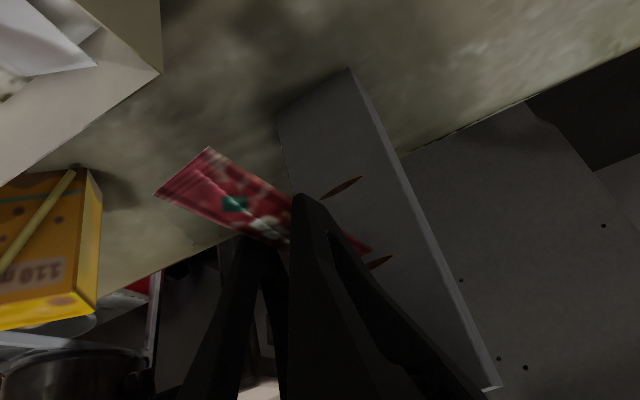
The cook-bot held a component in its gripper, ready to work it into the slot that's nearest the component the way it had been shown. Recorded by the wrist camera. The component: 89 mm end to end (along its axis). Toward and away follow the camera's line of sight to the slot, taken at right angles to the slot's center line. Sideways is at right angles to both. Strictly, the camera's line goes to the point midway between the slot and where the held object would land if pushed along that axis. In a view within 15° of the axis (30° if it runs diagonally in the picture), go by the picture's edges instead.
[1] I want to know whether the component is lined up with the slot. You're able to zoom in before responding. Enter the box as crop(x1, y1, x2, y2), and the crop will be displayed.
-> crop(140, 80, 430, 370)
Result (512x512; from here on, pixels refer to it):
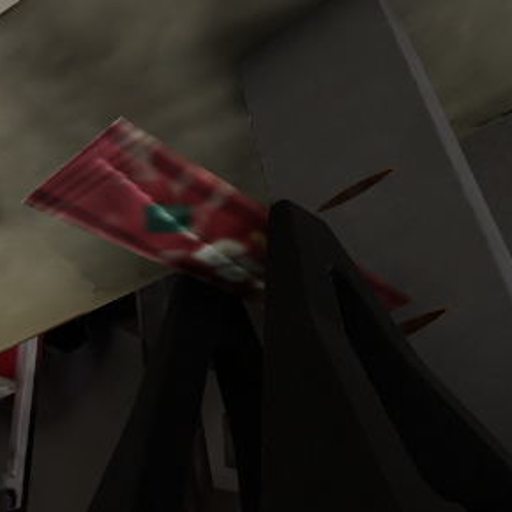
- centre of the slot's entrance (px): (400, 331)
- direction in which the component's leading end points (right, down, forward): [0.58, 0.38, 0.72]
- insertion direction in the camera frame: [0.51, 0.36, 0.78]
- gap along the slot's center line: 10.1 mm
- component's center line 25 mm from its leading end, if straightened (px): (320, 291)
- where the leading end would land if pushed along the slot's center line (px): (390, 329)
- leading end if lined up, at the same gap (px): (382, 321)
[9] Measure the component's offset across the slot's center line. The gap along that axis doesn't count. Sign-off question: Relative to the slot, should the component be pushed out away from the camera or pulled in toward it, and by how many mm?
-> In toward the camera, 2.6 mm
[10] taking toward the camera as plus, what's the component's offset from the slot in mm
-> -2.6 mm
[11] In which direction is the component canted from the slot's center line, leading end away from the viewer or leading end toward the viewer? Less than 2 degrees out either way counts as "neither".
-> toward
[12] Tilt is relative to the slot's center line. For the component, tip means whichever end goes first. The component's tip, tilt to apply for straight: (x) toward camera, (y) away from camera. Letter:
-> y
